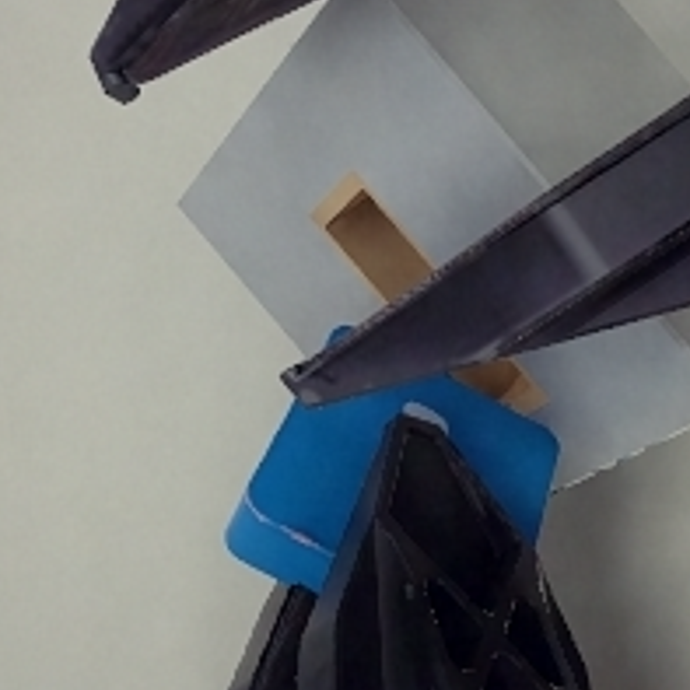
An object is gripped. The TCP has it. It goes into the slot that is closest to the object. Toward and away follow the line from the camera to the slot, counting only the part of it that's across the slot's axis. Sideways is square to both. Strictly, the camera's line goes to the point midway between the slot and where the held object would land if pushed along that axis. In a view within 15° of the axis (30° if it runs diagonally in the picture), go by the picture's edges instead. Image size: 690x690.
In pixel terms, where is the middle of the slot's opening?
(425, 304)
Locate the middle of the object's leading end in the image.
(437, 397)
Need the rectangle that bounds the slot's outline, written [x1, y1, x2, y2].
[323, 187, 533, 416]
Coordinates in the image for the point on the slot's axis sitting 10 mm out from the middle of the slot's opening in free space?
(383, 343)
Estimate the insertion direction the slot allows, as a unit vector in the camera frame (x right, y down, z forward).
[0.56, -0.46, 0.69]
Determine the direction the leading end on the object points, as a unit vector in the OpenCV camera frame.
[0.32, -0.59, 0.74]
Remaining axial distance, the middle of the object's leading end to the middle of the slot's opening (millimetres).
3.9 mm
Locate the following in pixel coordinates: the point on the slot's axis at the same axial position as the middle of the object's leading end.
(409, 319)
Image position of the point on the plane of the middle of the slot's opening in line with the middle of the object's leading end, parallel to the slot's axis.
(452, 381)
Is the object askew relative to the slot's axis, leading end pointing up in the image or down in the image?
up
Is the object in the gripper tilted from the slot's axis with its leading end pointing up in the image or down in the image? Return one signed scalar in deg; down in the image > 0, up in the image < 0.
-15.2
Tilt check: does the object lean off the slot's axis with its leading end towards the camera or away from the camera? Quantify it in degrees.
away, 4.6°
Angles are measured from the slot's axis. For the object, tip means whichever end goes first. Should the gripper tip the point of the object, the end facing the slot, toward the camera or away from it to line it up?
Toward the camera
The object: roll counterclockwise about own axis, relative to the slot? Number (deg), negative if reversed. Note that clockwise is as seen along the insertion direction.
+15.6
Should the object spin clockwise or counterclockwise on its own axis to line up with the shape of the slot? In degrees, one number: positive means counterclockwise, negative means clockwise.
-15.6
